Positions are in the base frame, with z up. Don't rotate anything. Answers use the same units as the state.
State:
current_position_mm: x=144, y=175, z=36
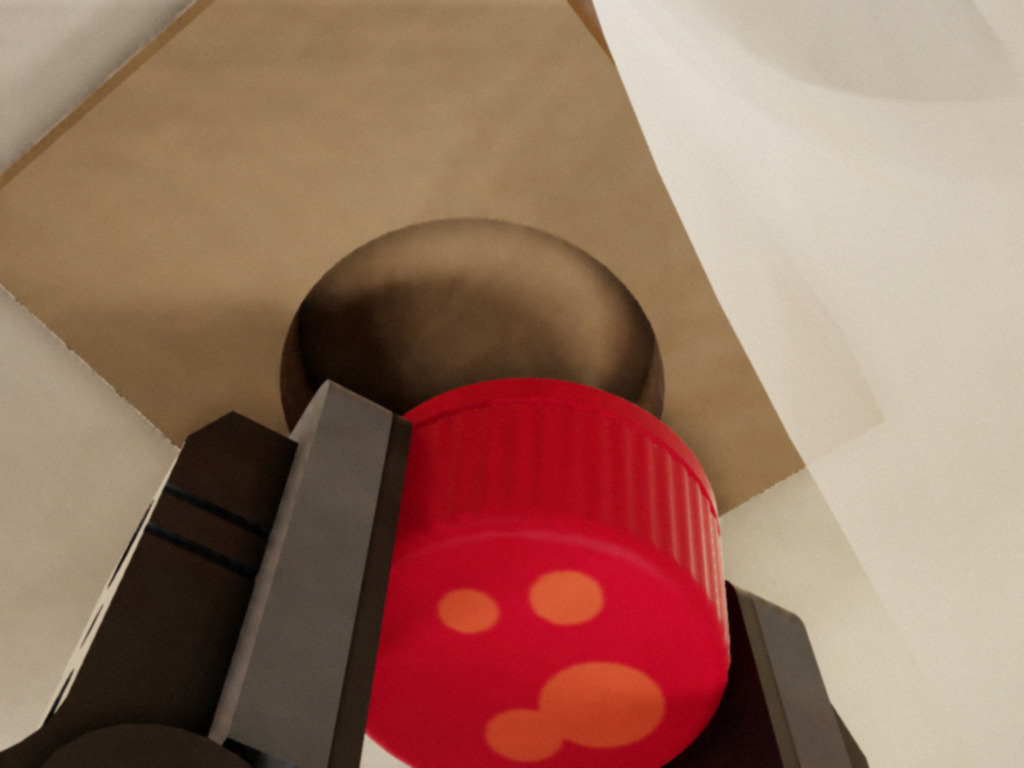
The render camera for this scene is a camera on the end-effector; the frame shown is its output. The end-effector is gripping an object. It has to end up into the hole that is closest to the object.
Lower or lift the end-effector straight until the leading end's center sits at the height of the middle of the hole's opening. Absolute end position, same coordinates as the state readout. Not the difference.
x=144, y=175, z=26

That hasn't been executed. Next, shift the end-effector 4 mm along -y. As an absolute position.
x=144, y=171, z=36
